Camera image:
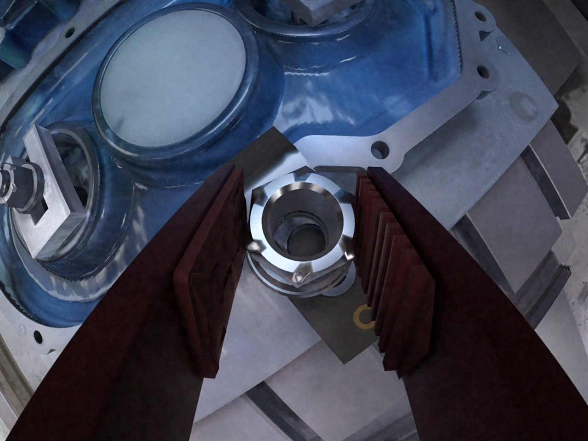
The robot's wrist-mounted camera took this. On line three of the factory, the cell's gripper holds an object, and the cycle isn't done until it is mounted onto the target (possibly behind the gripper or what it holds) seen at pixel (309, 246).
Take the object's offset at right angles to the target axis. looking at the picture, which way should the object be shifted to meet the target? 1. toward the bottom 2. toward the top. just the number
1

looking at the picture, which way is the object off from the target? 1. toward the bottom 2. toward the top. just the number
2

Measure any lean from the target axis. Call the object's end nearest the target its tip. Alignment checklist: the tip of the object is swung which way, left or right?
left

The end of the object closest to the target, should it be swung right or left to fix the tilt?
It should be swung right.

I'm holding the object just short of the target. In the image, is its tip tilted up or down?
Down

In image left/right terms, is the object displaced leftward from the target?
Yes

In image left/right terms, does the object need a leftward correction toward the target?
No

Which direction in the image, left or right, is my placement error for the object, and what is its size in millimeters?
Left, 3.1 mm
